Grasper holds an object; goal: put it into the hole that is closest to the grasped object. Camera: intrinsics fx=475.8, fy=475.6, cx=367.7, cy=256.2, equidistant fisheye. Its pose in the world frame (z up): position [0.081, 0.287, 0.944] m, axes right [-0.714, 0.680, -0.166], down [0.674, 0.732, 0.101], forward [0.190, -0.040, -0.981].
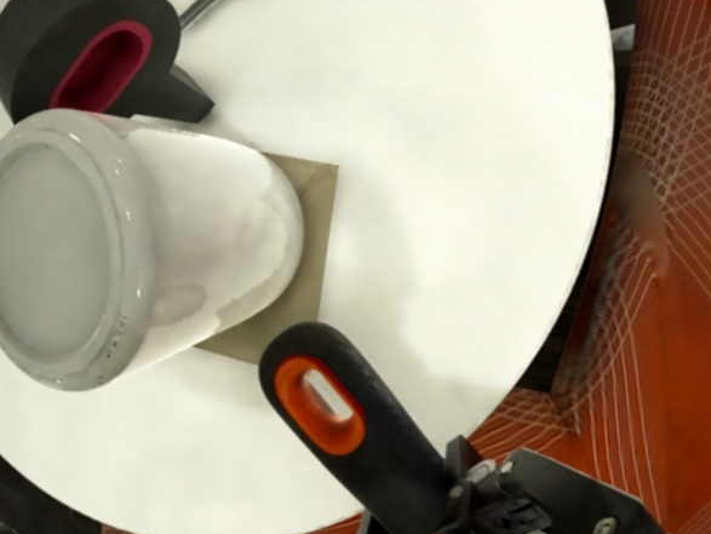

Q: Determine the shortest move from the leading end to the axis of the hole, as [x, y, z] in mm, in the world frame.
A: [-22.3, 0.0, 24.1]
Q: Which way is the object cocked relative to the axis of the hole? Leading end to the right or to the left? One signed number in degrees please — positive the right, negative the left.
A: 1
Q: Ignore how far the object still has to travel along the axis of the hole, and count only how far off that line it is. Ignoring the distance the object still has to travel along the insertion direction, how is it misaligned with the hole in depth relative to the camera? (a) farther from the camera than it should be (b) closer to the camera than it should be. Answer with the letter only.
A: a
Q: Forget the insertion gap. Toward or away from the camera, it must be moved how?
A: Toward the camera
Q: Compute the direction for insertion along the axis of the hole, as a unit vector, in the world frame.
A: [0.00, -1.00, 0.00]
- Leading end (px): (277, 336)
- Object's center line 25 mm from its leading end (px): (323, 387)
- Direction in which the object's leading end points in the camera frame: [-0.67, -0.74, 0.04]
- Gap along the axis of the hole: 111 mm
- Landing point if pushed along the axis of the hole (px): (107, 130)
